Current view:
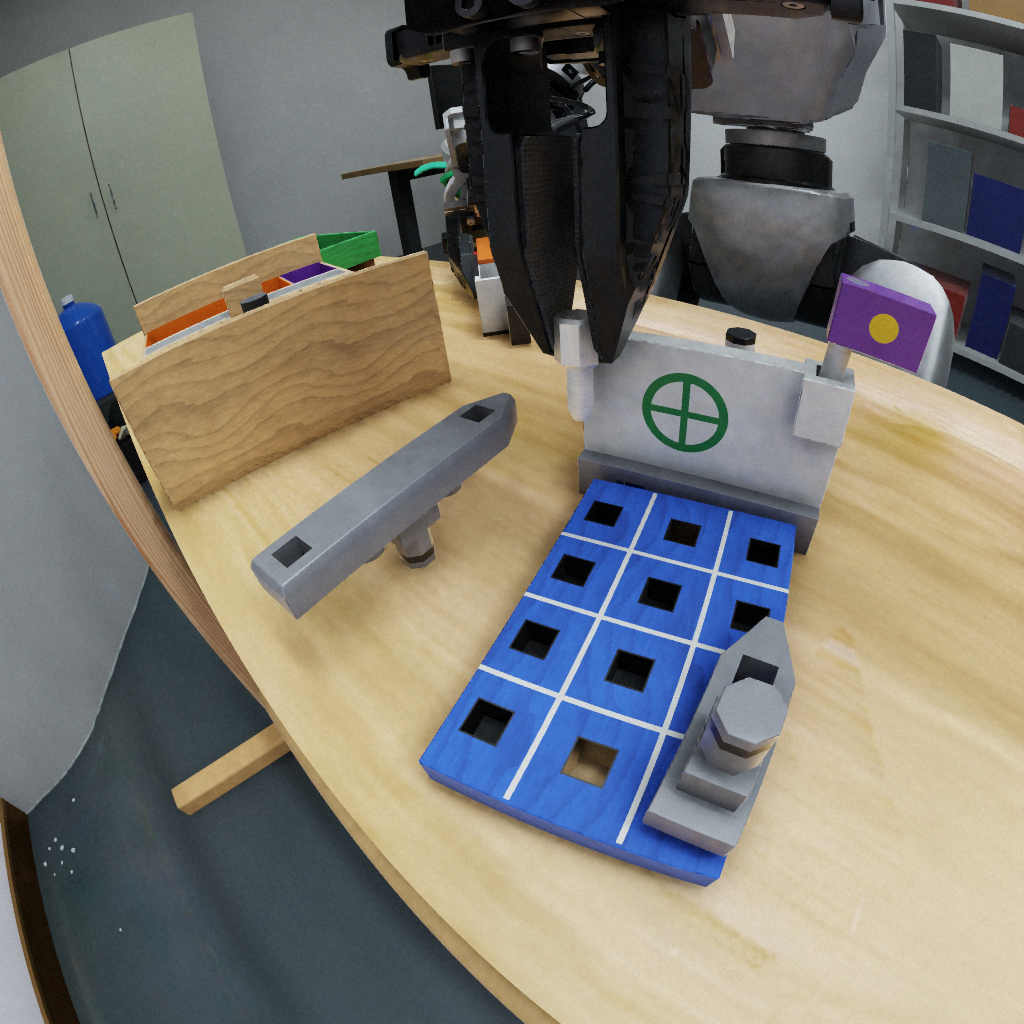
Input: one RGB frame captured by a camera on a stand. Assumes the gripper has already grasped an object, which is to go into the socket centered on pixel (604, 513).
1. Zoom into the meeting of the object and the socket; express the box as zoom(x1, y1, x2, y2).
zoom(430, 270, 780, 620)
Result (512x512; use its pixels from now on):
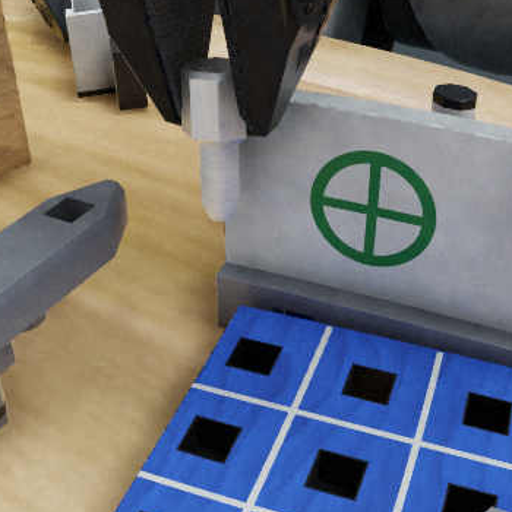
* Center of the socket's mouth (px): (254, 356)
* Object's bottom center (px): (220, 216)
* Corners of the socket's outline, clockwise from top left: (241, 338), (281, 347), (267, 374), (227, 364)
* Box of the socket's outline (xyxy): [227, 338, 281, 374]
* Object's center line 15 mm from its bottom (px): (218, 135)
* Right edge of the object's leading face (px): (235, 216)
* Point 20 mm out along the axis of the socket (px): (254, 267)
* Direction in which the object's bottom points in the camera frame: [0.08, 0.80, 0.59]
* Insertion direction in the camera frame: [0.11, 0.75, 0.65]
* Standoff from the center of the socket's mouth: 25.9 mm
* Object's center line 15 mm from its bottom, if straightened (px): (217, 137)
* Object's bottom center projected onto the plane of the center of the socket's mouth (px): (224, 332)
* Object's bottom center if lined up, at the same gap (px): (254, 237)

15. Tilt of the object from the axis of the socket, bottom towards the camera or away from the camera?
Towards

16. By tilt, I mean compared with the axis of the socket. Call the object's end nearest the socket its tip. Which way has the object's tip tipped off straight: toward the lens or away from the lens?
Toward the lens, by 4°.

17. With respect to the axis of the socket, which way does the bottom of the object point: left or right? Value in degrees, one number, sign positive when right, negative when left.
-1

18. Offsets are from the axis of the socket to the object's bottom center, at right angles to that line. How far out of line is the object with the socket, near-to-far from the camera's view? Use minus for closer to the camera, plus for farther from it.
+6.8 mm

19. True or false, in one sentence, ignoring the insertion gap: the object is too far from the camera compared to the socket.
True, it is too far from the camera.

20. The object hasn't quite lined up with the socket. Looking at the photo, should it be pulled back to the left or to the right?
It should be pulled back to the right.
